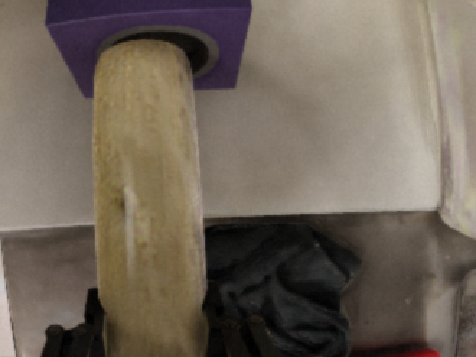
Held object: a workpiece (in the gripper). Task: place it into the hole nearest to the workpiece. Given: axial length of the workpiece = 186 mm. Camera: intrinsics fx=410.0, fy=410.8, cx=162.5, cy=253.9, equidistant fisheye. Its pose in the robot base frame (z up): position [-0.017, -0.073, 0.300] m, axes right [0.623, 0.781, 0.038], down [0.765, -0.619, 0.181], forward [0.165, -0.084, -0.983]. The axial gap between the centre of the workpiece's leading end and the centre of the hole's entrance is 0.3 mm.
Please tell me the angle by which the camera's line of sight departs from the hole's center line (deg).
57.2

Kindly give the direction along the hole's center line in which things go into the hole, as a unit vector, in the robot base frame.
[-0.77, 0.57, -0.27]

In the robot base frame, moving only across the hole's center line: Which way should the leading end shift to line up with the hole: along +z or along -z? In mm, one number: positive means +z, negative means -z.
-2.6

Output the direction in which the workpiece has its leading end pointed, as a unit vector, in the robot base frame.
[-0.78, 0.57, -0.27]

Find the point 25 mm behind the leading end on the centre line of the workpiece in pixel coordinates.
(144, 100)

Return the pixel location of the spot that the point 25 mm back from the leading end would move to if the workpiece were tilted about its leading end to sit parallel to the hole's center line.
(144, 100)

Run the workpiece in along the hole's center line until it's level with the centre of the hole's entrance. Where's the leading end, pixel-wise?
(142, 55)

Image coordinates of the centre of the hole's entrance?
(157, 58)

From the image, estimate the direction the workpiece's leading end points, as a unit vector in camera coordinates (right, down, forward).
[-0.05, -0.99, 0.09]

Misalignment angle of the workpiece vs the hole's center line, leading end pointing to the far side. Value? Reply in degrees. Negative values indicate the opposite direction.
-0.3
